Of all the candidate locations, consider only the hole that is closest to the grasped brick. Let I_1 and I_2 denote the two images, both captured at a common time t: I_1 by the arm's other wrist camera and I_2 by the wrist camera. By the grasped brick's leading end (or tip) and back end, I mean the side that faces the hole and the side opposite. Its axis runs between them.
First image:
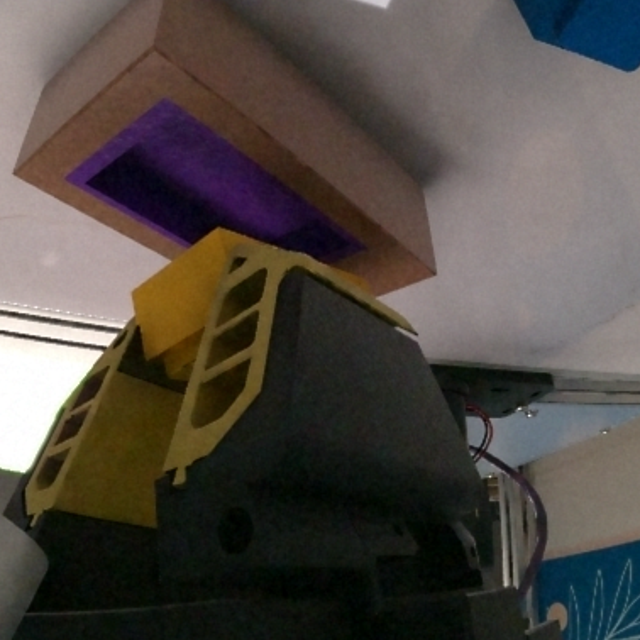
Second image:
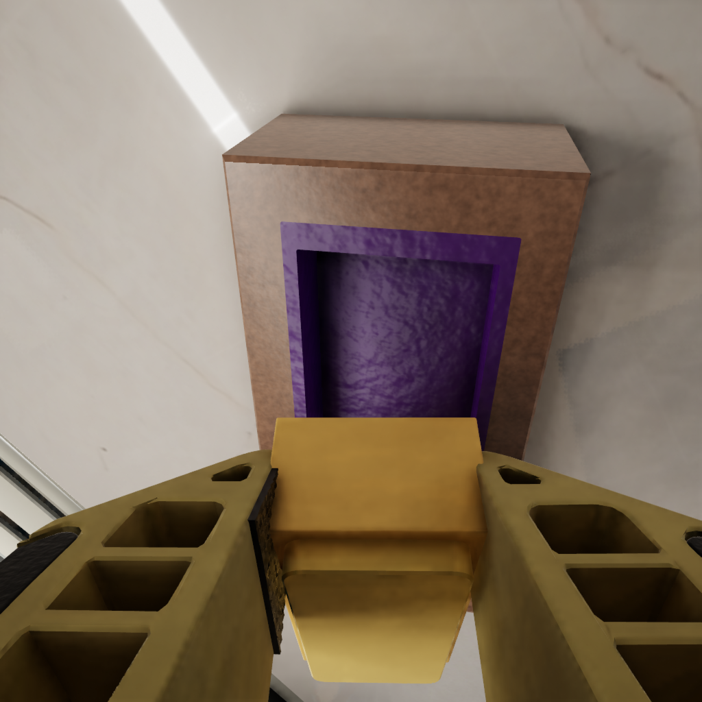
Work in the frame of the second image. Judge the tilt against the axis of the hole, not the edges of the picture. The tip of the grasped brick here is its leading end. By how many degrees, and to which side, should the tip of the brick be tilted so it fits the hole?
11° to the right

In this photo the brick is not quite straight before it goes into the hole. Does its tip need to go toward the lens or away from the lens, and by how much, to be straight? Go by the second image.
Away from the lens, 12°

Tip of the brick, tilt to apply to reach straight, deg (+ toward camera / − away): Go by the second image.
-12°

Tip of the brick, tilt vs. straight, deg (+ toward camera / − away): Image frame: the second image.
12°

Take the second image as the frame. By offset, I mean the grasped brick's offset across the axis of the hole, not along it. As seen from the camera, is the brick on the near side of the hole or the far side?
far

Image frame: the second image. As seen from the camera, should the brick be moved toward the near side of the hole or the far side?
near

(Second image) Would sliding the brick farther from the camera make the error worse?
Yes
